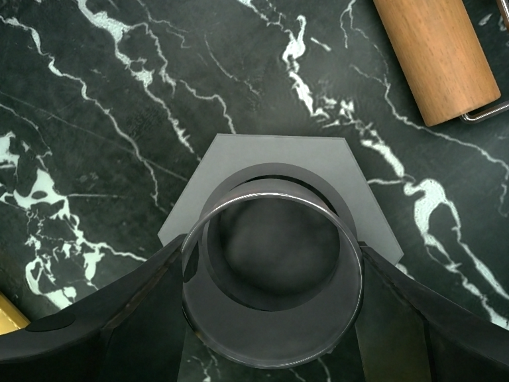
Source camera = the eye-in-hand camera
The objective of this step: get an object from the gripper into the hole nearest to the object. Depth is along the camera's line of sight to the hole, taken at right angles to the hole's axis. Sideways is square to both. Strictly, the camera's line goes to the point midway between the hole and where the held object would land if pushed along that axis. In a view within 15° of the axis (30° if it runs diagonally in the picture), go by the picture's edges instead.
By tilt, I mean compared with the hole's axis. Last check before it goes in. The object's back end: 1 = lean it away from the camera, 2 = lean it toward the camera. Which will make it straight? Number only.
2
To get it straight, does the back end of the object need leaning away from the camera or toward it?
Toward the camera
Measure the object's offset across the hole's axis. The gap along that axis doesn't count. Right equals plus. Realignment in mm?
0.7 mm
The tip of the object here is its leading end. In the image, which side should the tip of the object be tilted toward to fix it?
Right
